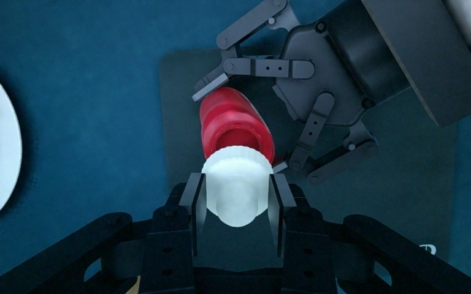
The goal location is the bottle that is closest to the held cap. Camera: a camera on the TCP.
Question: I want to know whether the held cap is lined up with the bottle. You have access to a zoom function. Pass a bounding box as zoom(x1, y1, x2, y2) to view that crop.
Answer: zoom(150, 110, 310, 270)
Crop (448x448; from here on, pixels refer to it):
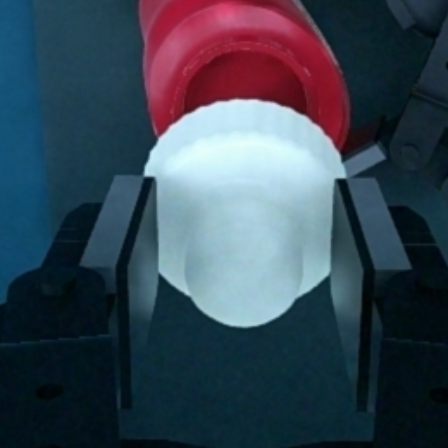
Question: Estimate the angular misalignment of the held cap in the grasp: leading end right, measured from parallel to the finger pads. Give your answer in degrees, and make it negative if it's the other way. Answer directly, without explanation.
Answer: 0
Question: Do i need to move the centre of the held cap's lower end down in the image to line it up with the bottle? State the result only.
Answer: No
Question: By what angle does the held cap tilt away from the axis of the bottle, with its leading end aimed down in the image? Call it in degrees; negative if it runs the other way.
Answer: -17
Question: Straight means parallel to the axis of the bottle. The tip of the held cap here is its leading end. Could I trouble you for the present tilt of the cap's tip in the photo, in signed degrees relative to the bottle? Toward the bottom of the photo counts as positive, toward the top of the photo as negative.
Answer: -17°
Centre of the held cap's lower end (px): (244, 189)
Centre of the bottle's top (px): (245, 114)
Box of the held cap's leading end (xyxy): [143, 98, 346, 271]
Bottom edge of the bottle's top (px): (245, 187)
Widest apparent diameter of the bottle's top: 150 px
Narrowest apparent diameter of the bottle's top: 145 px
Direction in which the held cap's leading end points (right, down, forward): [0.01, -0.44, 0.90]
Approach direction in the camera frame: [0.01, -0.16, 0.99]
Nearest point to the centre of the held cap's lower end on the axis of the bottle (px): (245, 125)
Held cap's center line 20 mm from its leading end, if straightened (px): (244, 219)
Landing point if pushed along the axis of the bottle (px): (244, 173)
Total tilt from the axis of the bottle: 17°
